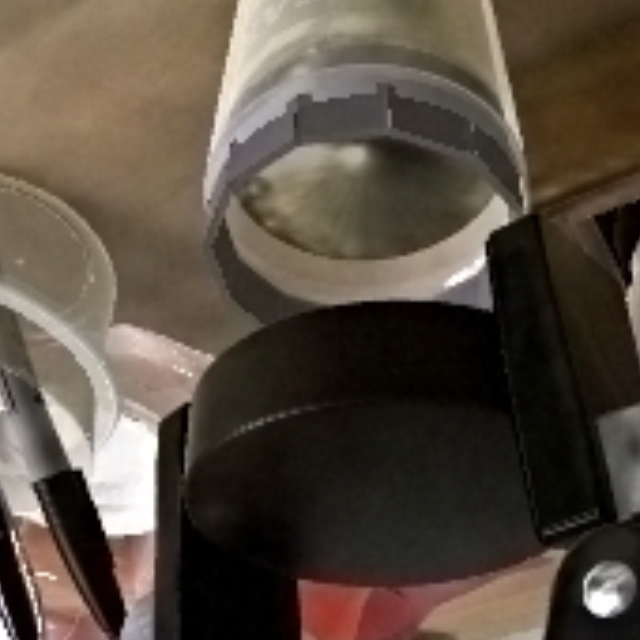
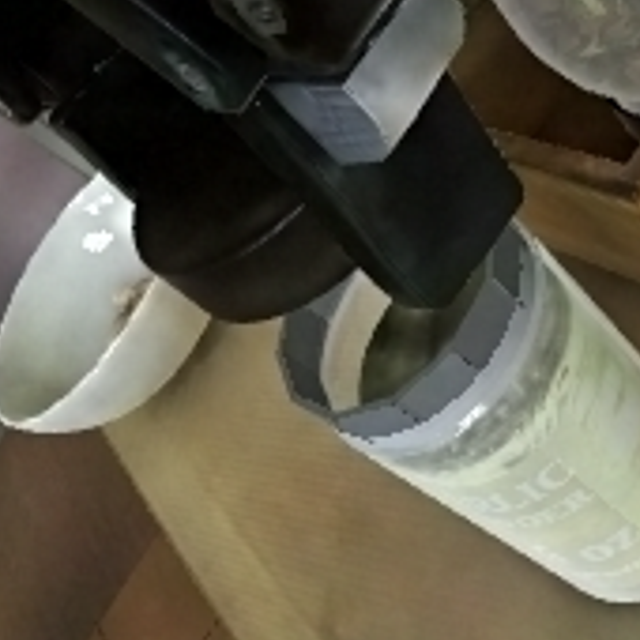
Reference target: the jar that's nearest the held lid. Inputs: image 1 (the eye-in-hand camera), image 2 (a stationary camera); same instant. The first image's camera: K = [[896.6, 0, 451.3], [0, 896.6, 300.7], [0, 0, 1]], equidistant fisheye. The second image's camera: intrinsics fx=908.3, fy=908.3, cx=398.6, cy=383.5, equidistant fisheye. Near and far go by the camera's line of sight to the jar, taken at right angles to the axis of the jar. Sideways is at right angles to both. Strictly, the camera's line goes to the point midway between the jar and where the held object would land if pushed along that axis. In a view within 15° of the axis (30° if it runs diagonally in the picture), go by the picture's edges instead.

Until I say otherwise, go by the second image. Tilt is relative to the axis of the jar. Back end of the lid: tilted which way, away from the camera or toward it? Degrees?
Toward the camera, 2°

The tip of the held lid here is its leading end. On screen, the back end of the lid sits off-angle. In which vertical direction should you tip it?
Down

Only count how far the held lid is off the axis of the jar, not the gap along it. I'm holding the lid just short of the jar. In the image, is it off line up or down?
up
